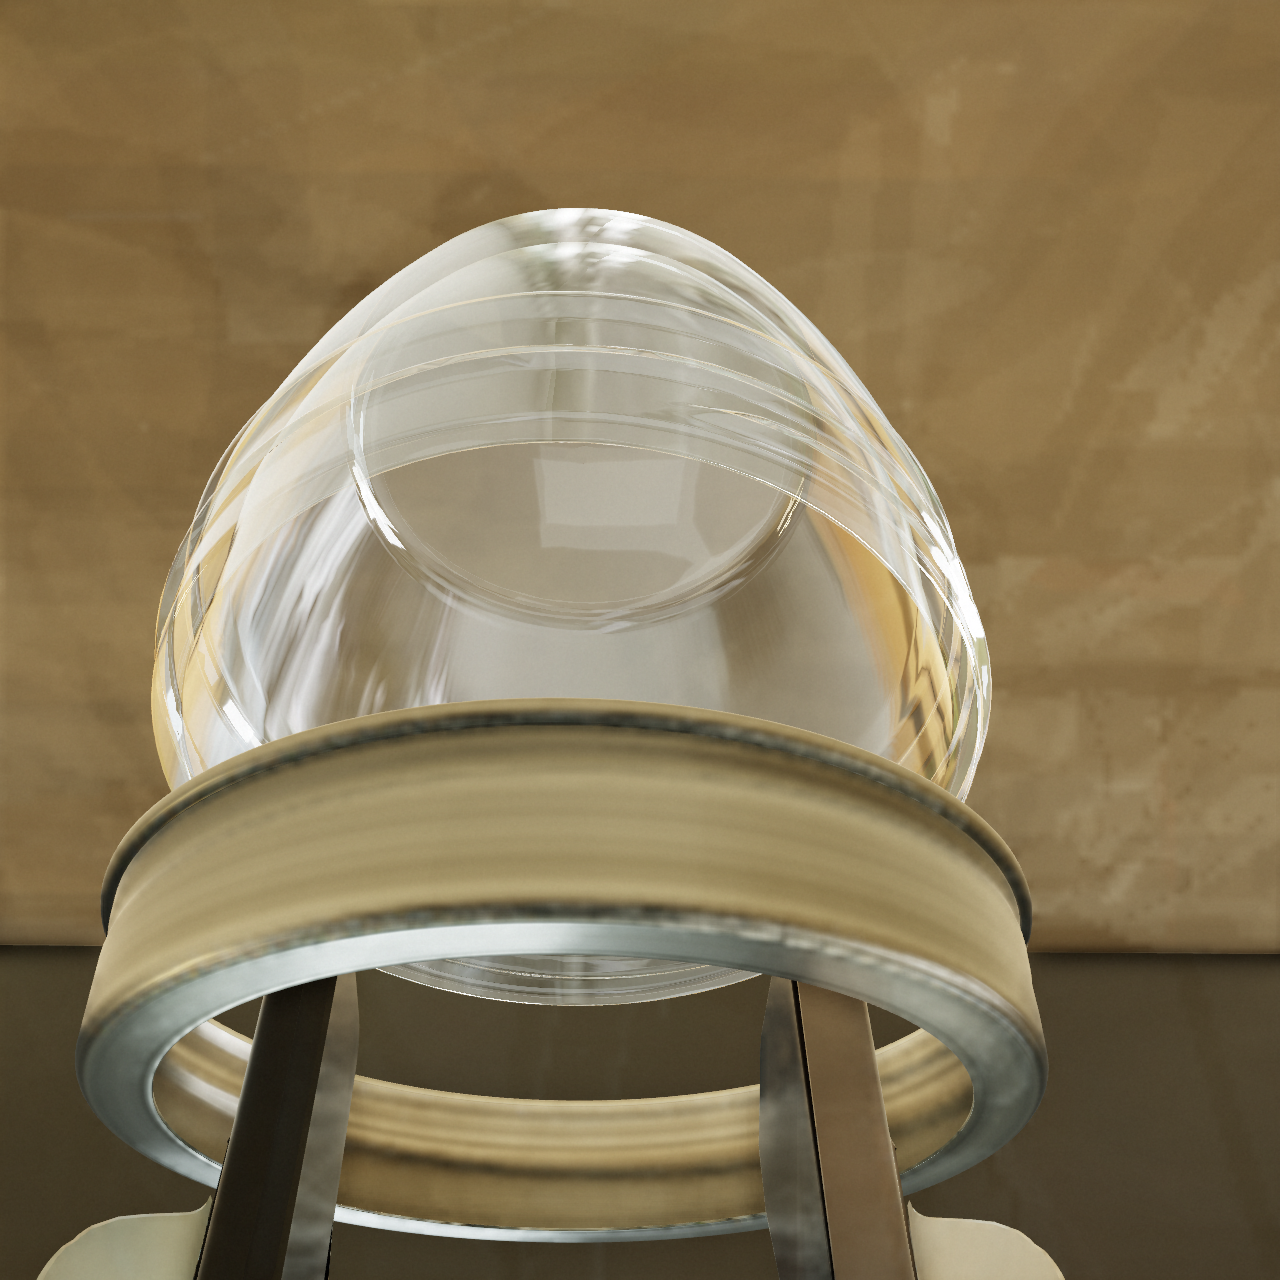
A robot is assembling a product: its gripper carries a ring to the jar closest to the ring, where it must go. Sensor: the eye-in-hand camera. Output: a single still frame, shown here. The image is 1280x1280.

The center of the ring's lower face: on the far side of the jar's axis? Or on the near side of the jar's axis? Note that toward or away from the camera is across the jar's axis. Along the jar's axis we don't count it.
Far side

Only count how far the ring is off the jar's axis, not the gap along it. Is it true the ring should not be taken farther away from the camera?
Yes

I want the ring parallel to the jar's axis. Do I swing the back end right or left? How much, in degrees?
0°

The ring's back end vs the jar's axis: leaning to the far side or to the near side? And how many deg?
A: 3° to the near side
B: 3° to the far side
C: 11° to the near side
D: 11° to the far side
D

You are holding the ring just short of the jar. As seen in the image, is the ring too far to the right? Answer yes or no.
Yes

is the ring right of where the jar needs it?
yes

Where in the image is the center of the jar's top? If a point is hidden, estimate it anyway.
(570, 771)

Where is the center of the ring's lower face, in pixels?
(572, 951)

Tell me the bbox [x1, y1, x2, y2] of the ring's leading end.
[105, 689, 1028, 1103]

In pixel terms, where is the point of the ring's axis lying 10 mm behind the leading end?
(570, 1050)

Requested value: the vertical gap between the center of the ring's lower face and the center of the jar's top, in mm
14

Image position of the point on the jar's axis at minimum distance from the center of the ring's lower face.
(566, 876)

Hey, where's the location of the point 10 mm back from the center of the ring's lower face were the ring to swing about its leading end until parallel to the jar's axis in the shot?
(569, 1040)

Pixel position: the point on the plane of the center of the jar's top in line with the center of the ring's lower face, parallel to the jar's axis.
(575, 846)
